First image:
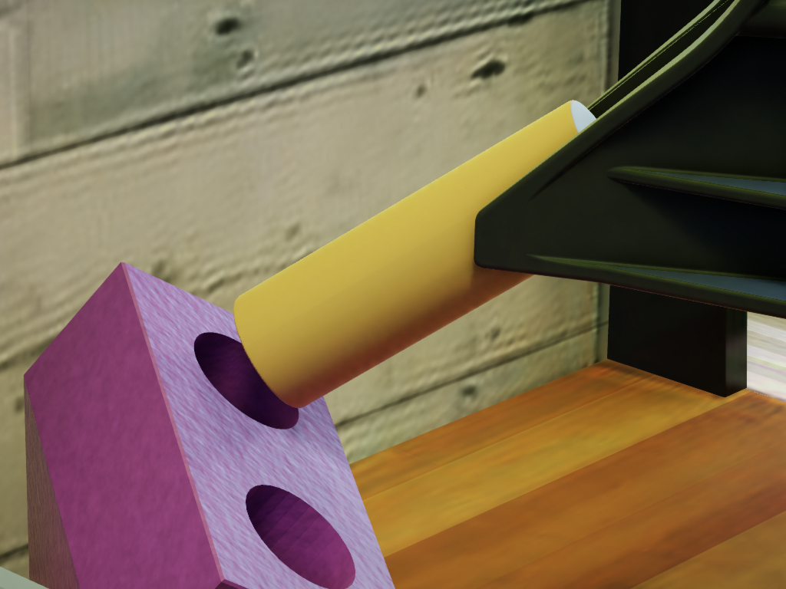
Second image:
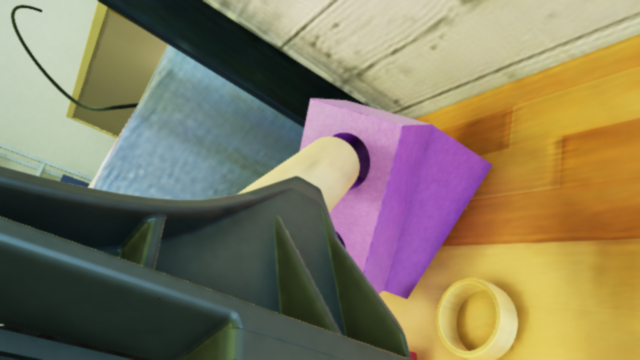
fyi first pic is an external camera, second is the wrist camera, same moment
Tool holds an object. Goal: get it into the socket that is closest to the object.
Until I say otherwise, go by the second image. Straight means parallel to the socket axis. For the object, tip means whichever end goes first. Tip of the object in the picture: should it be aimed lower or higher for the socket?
lower
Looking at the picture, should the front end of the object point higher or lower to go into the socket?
lower
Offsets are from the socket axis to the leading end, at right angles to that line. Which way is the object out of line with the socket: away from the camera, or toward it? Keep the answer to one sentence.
It is out of line away from the camera.
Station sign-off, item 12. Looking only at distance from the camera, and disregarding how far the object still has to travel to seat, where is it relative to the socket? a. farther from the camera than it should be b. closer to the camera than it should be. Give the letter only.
a
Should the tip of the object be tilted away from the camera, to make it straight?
No
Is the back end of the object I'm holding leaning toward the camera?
Yes.
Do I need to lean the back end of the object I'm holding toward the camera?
No.
